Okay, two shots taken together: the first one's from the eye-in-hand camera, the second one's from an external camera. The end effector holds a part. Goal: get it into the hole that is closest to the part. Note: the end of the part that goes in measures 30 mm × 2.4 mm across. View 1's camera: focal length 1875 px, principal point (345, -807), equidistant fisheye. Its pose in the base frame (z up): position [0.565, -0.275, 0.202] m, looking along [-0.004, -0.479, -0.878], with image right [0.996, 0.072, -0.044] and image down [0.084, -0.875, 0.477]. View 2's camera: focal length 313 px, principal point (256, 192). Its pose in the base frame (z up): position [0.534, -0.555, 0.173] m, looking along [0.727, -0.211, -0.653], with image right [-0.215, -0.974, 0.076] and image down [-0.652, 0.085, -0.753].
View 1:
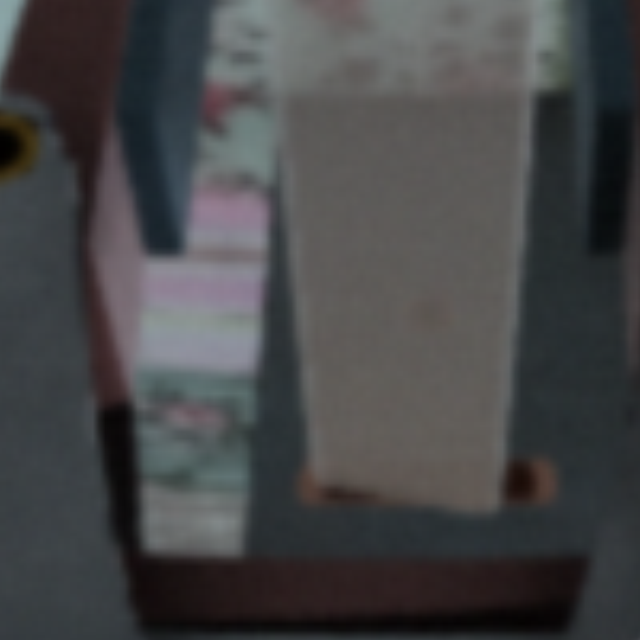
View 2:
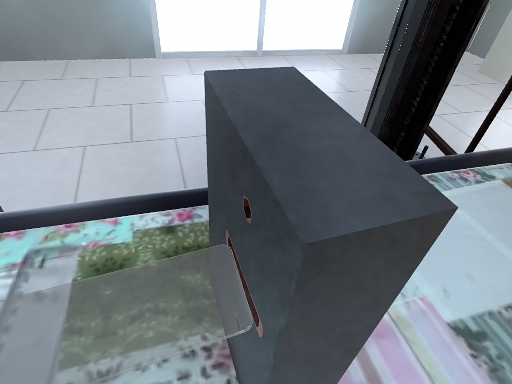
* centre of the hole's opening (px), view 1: (427, 482)
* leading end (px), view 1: (405, 496)
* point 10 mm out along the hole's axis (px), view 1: (426, 459)
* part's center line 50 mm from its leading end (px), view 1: (403, 343)
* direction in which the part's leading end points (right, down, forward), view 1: [0.03, 0.92, 0.40]
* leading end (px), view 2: (241, 282)
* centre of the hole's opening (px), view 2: (241, 278)
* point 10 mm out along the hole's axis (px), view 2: (212, 285)
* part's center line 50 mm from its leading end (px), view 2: (75, 330)
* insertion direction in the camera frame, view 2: [0.94, -0.16, 0.30]
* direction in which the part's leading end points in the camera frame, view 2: [0.95, -0.21, 0.23]
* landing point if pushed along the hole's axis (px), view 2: (245, 281)
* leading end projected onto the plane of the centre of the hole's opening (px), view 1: (405, 499)

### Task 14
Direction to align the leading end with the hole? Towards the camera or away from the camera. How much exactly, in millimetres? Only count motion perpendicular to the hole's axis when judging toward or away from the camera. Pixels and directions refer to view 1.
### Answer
away, 2.8 mm

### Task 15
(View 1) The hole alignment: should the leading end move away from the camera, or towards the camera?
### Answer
away

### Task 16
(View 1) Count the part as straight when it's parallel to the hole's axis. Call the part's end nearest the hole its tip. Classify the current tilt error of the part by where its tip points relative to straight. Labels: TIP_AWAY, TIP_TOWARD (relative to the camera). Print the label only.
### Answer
TIP_TOWARD

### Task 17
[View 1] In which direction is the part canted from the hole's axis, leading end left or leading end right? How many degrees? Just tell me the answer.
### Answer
left, 1°

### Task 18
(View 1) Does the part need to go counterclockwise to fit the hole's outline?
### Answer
Yes

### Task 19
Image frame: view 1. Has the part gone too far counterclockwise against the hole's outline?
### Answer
No

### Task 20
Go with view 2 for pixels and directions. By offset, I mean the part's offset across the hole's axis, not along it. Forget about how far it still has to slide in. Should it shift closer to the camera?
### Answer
No

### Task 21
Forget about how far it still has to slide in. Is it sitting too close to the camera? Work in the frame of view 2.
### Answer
Yes
